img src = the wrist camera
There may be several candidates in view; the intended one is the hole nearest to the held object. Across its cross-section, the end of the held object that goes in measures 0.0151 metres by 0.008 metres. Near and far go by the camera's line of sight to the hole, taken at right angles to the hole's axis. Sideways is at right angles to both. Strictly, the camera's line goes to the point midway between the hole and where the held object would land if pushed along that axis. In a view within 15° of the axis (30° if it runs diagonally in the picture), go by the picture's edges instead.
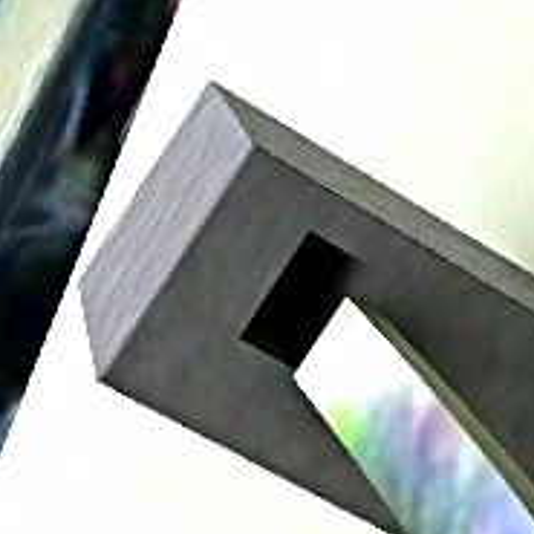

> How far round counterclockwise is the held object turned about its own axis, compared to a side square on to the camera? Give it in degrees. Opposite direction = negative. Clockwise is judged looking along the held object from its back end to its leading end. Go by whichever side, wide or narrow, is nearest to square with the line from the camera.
18

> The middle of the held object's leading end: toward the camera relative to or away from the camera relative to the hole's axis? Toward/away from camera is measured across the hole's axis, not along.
away

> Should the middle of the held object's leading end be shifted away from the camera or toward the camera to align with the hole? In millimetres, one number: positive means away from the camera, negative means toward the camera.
-6.1

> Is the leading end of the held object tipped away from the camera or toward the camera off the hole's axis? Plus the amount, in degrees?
toward, 6 deg

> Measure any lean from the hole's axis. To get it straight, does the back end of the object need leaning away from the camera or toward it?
Toward the camera

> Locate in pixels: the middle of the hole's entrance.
(308, 304)

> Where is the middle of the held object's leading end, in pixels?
(339, 347)

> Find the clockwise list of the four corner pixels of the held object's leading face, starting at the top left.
(346, 296), (385, 319), (331, 397), (292, 376)

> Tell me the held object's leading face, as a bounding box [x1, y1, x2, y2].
[292, 296, 385, 397]

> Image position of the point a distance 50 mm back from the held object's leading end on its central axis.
(455, 487)

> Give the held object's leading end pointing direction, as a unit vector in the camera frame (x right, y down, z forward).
[-0.41, -0.24, 0.88]

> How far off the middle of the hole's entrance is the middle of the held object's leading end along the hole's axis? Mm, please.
7.3 mm

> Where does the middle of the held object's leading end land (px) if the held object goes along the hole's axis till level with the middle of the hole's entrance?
(330, 332)

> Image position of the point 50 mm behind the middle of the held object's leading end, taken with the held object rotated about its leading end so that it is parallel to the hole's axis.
(412, 472)
